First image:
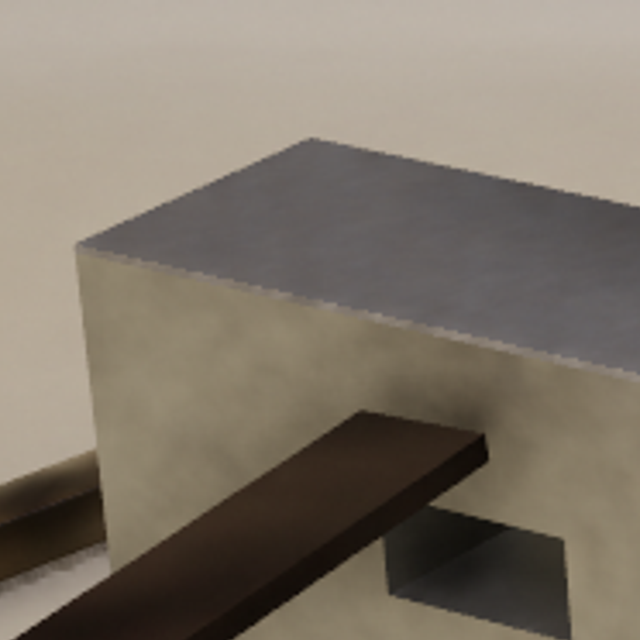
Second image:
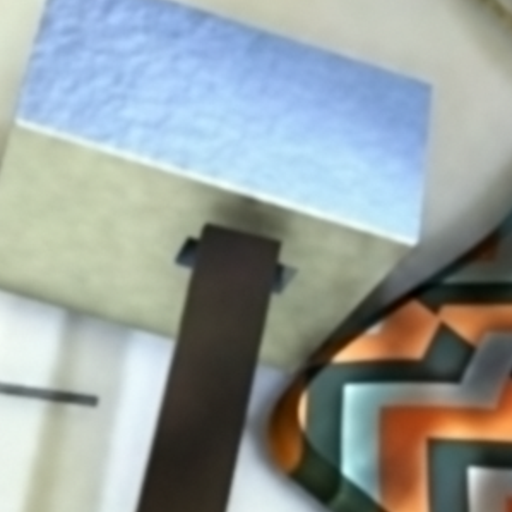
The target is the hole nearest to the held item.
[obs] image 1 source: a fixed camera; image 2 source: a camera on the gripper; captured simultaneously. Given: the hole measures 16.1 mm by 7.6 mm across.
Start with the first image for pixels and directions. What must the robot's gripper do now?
Swing the held item's rear end 5° up in the image and 4° closer to the camera, pivoting on its leading end. Move the held item 9.4 mm down in the image and 3.3 mm farther from the camera. Then push it straight in.
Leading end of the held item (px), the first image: (427, 433)
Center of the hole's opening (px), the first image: (474, 567)
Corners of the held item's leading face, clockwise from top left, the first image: (366, 406), (484, 433), (489, 461), (371, 433)
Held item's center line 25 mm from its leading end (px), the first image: (184, 600)
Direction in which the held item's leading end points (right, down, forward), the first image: [0.56, -0.51, 0.65]
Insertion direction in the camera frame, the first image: [0.56, -0.41, 0.72]
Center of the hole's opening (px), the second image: (235, 266)
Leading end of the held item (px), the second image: (242, 233)
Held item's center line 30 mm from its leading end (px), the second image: (196, 448)
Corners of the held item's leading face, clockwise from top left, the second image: (206, 218), (282, 241), (276, 247), (202, 225)
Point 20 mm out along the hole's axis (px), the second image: (213, 394)
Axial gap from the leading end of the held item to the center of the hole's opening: 1.1 mm
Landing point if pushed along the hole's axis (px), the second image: (243, 226)
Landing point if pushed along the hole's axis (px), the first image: (438, 428)
